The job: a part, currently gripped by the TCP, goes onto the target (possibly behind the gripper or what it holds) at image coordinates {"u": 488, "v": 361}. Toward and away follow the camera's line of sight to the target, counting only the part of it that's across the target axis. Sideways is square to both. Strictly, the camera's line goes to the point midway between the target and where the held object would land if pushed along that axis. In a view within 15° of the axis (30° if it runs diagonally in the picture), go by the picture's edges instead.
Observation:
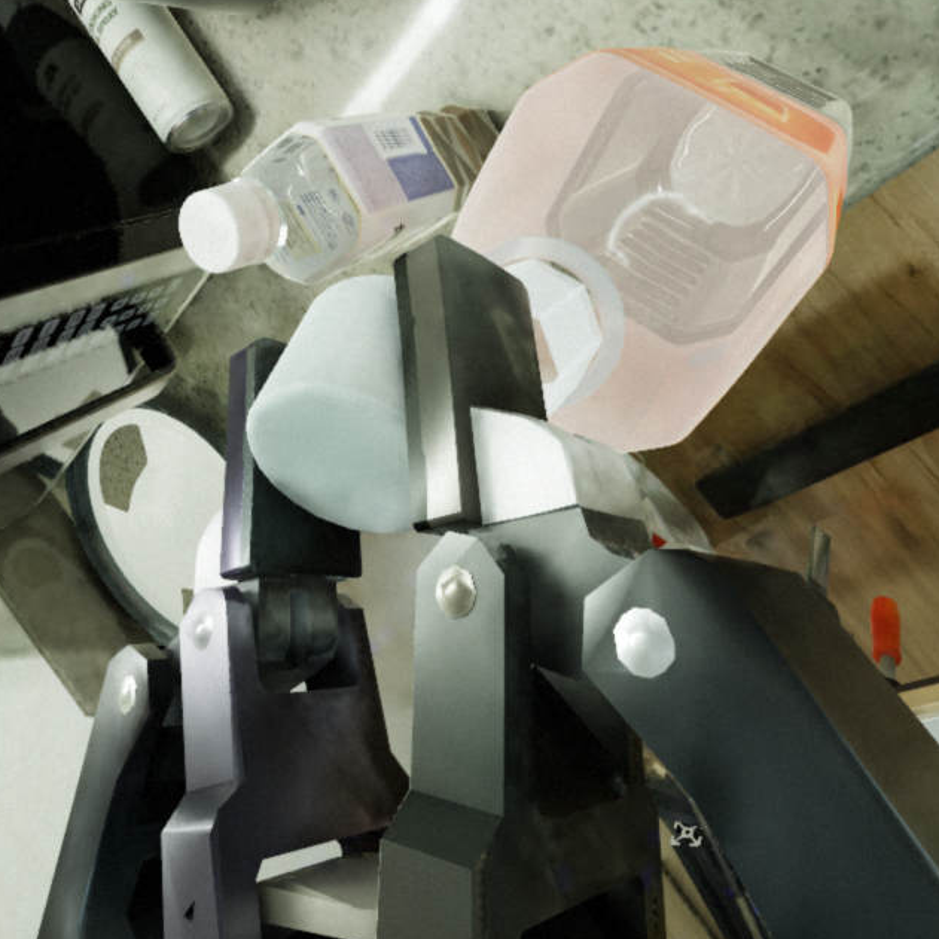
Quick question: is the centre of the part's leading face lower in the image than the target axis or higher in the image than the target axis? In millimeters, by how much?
Higher, 9.3 mm

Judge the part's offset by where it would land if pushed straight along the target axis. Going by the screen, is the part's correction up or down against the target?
The correction is down on the screen.

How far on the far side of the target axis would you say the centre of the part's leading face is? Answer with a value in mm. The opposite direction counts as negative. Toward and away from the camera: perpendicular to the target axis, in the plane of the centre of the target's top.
+6.0

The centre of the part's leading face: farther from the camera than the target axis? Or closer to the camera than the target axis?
Farther

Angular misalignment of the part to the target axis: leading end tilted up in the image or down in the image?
Up
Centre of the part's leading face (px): [396, 357]
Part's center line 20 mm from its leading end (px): [354, 451]
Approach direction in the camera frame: [0.52, -0.33, 0.79]
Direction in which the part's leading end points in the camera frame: [0.30, -0.65, 0.70]
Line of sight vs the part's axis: 45.4°
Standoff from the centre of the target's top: 11.6 mm
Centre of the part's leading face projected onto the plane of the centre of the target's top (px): [431, 334]
